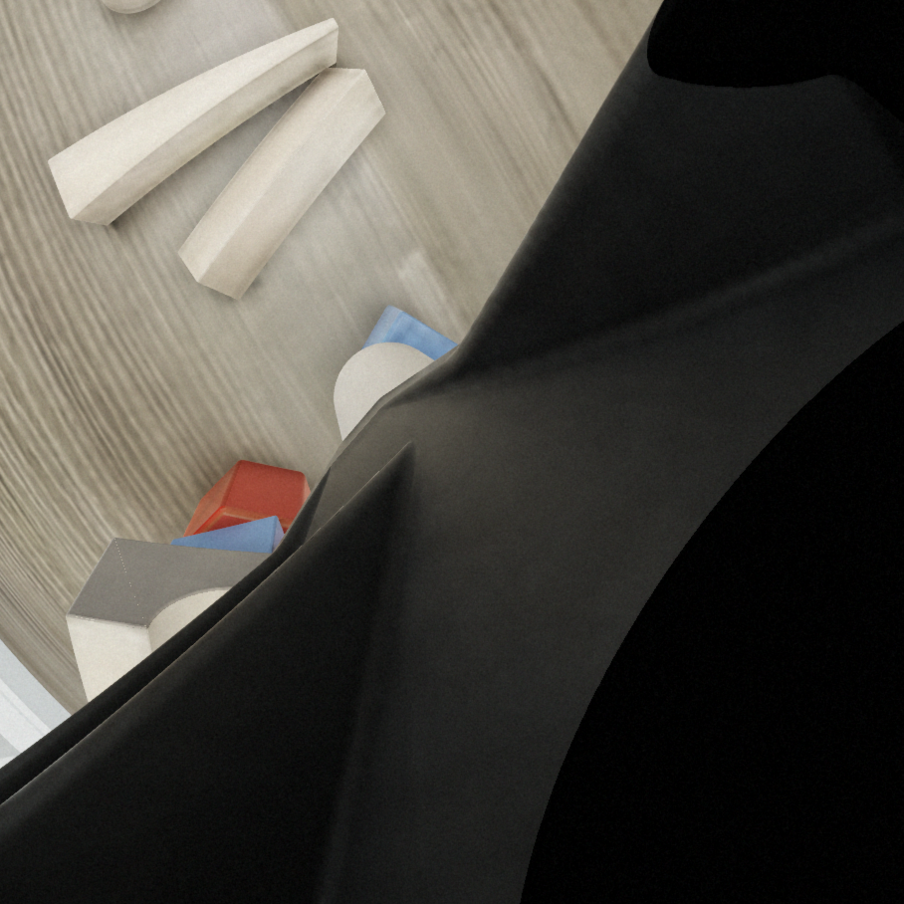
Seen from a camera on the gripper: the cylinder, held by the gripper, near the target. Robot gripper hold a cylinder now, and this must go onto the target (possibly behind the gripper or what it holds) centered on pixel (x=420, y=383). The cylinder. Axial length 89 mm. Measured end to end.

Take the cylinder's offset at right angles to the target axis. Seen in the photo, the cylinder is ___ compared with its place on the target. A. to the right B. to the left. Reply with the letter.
B
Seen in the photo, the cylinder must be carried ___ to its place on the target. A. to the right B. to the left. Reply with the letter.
A
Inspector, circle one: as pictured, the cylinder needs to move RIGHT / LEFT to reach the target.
Right
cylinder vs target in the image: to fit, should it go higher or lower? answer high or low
high
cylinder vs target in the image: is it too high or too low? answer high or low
low
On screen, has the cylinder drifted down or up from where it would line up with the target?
Down
